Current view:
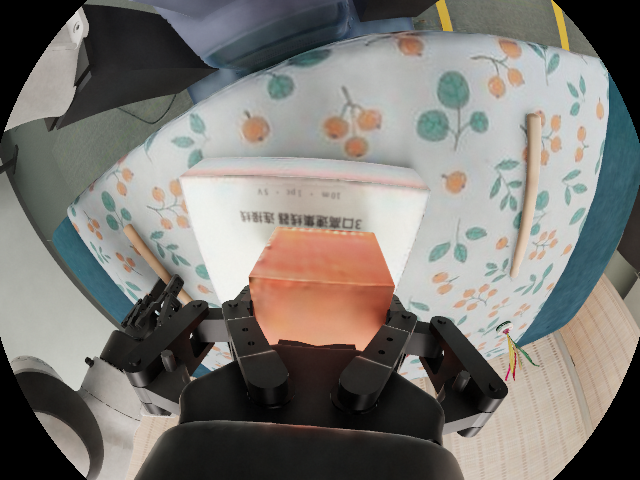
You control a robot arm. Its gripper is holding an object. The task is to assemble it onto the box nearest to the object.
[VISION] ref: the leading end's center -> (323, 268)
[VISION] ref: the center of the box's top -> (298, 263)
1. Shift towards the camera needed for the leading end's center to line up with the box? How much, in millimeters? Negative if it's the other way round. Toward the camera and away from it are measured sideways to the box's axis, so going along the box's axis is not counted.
-18.6
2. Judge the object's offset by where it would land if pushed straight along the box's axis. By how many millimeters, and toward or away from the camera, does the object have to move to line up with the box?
18.6 mm away from the camera.
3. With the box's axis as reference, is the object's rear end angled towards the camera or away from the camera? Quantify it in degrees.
12 degrees towards
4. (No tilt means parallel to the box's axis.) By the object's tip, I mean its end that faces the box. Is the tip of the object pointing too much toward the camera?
No
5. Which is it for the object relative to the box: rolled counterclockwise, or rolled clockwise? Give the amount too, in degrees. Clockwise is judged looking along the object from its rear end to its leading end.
1 degree counterclockwise
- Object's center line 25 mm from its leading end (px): (321, 287)
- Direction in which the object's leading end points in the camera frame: [0.05, -0.43, 0.90]
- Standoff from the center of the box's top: 21.4 mm
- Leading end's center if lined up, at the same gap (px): (295, 280)
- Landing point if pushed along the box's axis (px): (324, 250)
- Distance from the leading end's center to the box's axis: 28.2 mm
